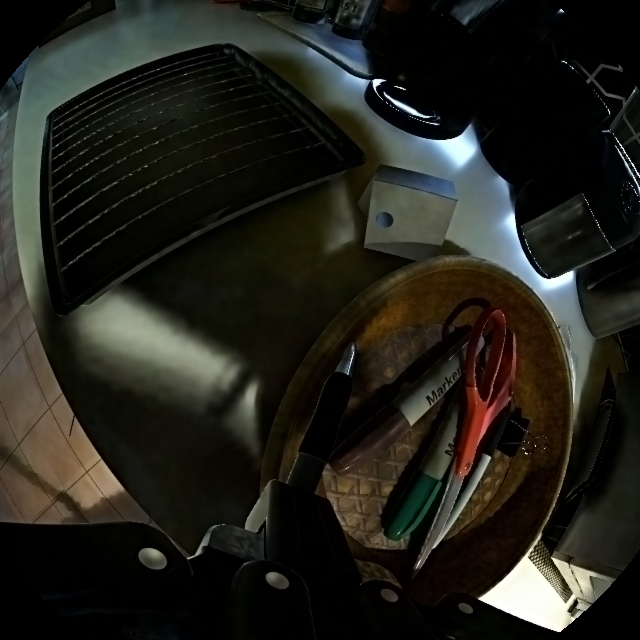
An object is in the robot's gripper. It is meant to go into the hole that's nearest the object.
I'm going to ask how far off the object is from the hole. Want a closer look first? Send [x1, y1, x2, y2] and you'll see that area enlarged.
[230, 130, 580, 480]
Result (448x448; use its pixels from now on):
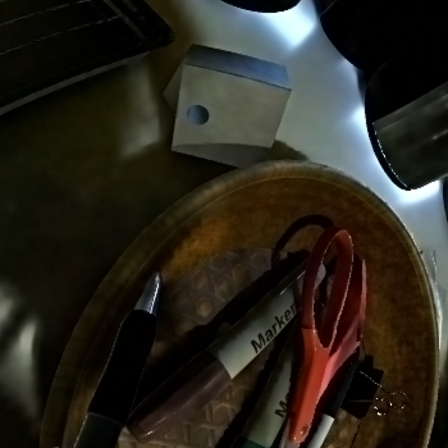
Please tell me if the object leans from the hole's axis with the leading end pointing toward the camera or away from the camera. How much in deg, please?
0.0°
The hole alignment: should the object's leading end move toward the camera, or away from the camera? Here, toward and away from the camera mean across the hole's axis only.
toward
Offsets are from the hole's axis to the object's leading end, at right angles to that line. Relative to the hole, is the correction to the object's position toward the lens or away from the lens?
Toward the lens
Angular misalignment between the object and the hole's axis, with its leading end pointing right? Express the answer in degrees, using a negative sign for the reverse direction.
+1.1
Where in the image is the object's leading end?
(158, 274)
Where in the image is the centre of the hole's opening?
(197, 115)
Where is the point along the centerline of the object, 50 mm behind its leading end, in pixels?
(102, 426)
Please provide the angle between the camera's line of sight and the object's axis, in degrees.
56.2°
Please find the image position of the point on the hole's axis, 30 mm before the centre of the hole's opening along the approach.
(188, 147)
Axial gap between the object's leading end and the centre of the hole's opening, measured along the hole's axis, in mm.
92.8 mm
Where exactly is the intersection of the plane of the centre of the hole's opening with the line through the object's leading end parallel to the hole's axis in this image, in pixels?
(200, 125)
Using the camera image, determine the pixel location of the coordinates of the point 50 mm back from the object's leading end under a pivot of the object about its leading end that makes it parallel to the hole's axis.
(106, 427)
